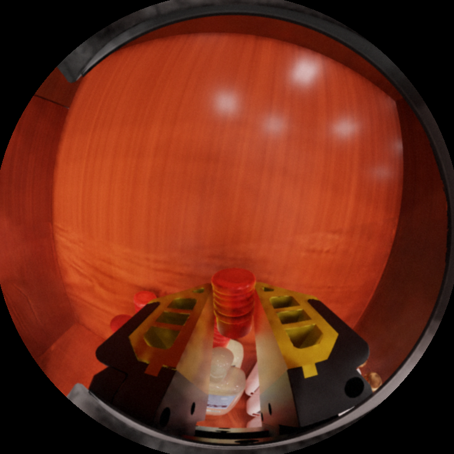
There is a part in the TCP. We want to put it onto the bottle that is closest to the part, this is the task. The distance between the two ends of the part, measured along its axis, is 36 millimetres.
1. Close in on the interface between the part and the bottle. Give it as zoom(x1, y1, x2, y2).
zoom(140, 240, 290, 390)
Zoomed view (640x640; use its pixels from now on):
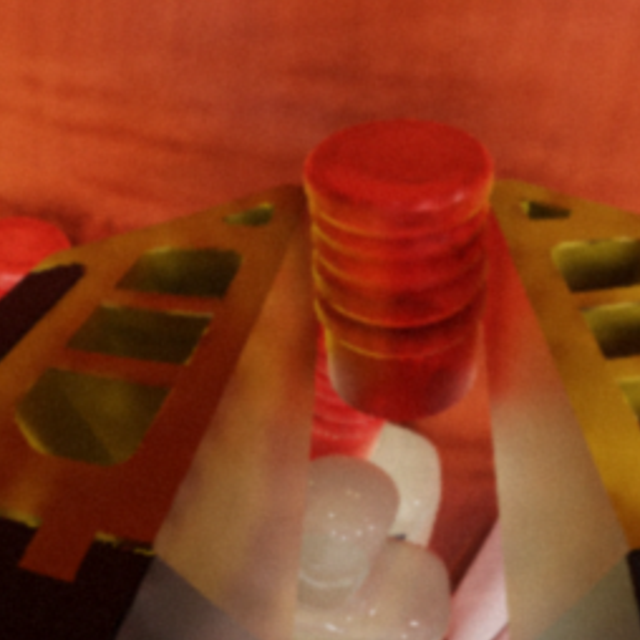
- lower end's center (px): [402, 371]
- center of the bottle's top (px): [345, 495]
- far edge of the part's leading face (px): [414, 325]
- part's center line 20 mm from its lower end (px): [400, 265]
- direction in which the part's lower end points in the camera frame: [0.04, 0.98, 0.18]
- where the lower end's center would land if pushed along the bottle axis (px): [366, 486]
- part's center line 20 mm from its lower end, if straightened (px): [432, 268]

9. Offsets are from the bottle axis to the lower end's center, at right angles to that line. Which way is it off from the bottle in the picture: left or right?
Right

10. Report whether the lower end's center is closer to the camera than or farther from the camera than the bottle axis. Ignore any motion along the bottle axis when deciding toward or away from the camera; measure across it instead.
farther

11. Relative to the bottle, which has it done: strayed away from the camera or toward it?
away
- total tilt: 12 deg
